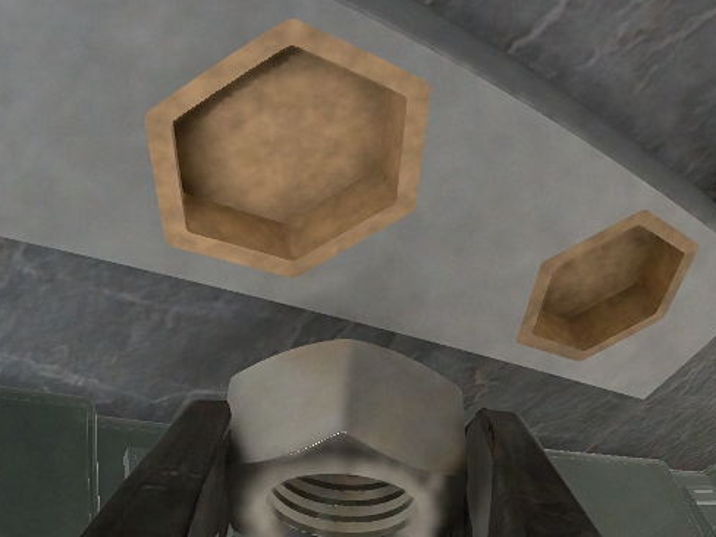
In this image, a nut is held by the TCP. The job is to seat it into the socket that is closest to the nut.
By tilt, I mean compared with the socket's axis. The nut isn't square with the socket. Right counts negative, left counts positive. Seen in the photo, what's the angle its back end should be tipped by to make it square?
-15.5°

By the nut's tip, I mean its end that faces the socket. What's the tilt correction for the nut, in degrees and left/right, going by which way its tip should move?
15.5° left

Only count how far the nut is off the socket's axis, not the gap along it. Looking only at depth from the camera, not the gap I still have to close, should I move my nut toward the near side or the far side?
Toward the near side.

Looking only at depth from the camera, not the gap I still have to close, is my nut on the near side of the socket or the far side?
It's on the far side.

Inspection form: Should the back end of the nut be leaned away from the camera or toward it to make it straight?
The back end should be leaned 3.7° away from the camera.

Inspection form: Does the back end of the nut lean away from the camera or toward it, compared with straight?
The back end leans 3.7° toward the camera.

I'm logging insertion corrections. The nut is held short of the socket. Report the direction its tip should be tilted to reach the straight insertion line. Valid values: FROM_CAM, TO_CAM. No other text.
TO_CAM
